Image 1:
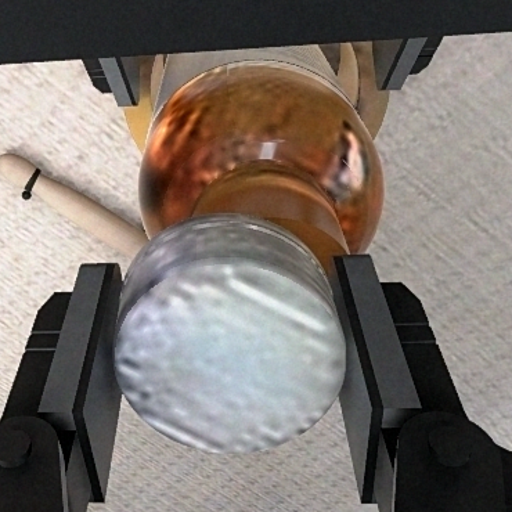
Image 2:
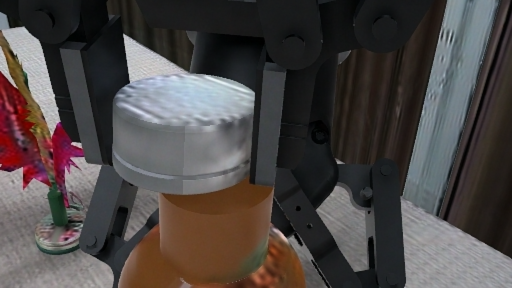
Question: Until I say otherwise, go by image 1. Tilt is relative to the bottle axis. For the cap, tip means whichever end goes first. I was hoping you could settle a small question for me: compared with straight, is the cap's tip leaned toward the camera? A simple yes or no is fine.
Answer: No
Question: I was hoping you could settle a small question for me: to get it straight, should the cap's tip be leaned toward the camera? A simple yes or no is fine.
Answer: Yes
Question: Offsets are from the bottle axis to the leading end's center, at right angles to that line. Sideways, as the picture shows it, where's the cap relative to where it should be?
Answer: Too far left
